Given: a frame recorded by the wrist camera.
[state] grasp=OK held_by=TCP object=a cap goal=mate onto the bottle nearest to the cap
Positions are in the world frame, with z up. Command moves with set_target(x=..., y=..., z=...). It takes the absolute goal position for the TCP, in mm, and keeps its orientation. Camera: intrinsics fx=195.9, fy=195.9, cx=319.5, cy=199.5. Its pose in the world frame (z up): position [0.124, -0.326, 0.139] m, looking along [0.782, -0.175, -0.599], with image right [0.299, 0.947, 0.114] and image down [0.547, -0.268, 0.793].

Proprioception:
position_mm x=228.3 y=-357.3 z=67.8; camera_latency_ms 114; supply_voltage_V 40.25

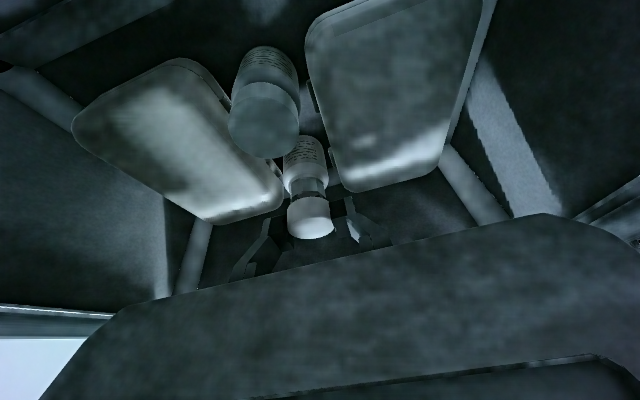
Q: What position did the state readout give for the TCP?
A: x=228.3 y=-357.3 z=67.8
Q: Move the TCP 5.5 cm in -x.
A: set_target(x=173.3, y=-357.3, z=67.8)
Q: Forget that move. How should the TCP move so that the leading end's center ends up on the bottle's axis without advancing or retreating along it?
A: set_target(x=226.5, y=-357.3, z=67.8)
